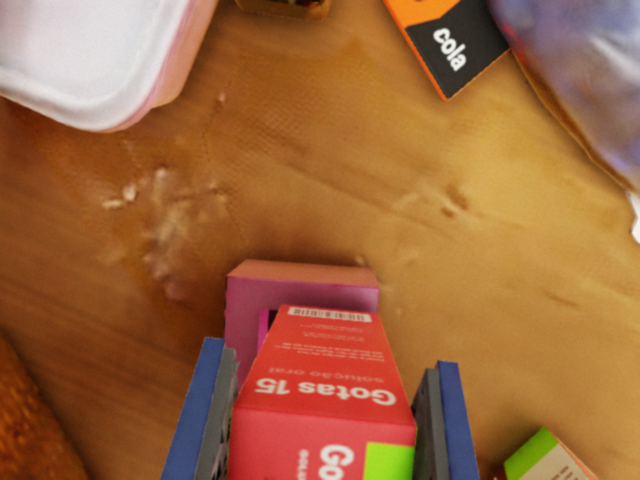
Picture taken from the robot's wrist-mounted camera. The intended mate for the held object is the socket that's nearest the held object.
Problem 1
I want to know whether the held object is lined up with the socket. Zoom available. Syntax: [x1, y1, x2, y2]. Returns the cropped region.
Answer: [210, 200, 490, 480]
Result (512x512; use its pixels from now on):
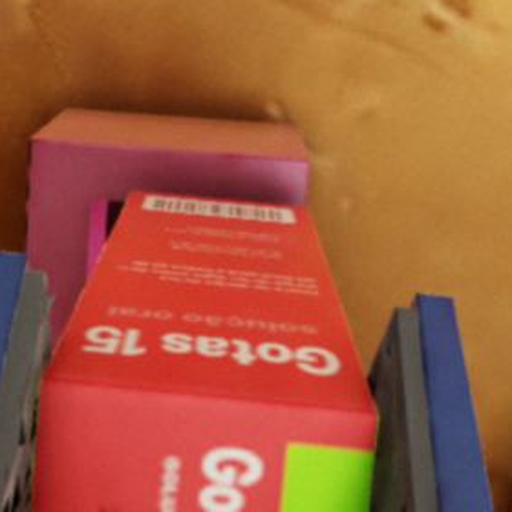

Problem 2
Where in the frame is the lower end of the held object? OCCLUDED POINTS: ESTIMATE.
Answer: (210, 301)

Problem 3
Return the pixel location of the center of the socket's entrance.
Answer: (171, 306)

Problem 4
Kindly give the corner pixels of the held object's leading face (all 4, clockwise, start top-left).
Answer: (130, 189), (309, 206), (288, 412), (112, 394)

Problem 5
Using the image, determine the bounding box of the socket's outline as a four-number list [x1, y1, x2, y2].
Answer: [79, 198, 266, 411]

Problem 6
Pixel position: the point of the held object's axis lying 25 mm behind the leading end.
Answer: (206, 351)

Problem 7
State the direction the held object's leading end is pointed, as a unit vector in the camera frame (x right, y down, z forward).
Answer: [0.03, -0.09, 1.00]

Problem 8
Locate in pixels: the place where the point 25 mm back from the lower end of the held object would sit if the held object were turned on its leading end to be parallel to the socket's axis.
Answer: (205, 353)

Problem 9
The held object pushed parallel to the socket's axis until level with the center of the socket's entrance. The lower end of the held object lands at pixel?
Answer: (211, 288)

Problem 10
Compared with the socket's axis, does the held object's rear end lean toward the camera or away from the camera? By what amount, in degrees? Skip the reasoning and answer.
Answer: 0.9° toward

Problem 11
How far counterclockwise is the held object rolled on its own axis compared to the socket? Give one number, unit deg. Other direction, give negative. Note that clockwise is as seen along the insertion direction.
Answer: -1.2

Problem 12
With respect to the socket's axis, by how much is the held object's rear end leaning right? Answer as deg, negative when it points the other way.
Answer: 0.3

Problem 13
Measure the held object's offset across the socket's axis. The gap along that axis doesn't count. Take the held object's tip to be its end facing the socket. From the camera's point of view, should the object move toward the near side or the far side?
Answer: Toward the far side.

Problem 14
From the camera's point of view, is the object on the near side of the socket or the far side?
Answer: The near side.
